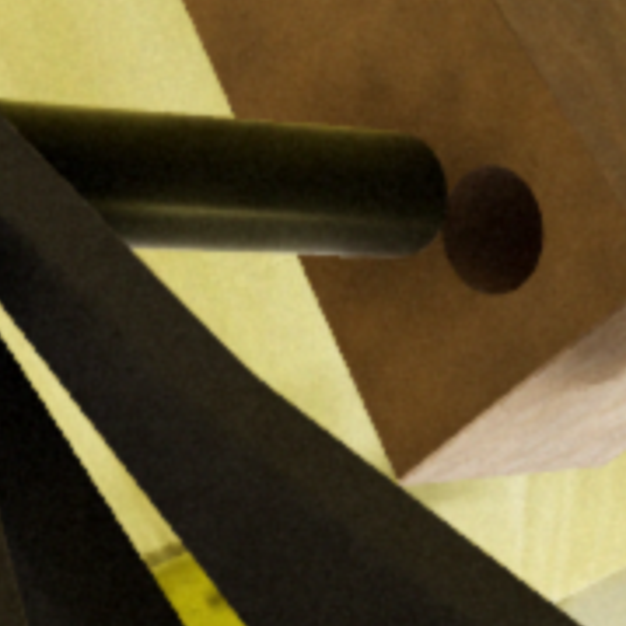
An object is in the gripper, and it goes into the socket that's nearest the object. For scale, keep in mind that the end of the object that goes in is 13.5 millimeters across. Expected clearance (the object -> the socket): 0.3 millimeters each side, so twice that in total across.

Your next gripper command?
Tilt the object's back end 2° toward the top of the picture, pivoting on its leading end. Move the object 3 mm toward the bottom of the picture and 4 mm nearer to the camera. Then guide it straight in.

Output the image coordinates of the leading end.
(403, 193)

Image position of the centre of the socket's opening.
(491, 229)

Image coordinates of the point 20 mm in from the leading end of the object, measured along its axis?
(282, 190)

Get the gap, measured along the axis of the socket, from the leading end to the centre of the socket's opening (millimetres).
11 mm

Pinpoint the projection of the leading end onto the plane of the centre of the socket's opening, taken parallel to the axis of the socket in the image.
(462, 200)

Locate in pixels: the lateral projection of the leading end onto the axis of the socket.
(431, 224)

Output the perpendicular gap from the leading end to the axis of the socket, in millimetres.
5 mm
